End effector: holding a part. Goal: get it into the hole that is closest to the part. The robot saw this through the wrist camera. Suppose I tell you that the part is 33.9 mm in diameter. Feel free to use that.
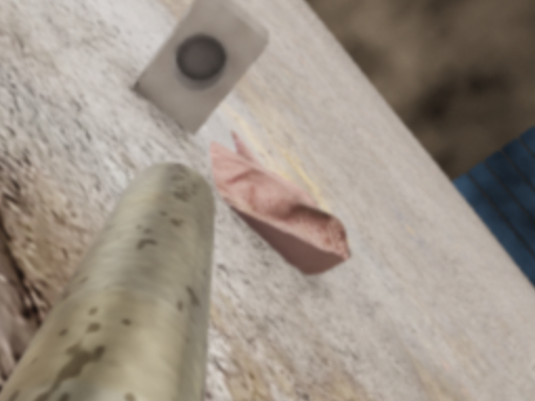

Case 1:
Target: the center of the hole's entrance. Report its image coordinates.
(199, 63)
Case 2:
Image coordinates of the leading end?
(167, 210)
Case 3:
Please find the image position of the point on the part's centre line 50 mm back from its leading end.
(154, 248)
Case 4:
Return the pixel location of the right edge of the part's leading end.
(215, 214)
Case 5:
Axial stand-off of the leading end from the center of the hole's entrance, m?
Can't tell exactly when looking along the axis: about 0.2400 to 0.2920 m. A look from the side would settle it.
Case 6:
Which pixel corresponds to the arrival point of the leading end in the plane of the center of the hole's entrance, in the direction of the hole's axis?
(199, 62)
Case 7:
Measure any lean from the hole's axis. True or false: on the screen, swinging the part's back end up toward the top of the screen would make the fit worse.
True
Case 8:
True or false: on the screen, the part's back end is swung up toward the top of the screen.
True
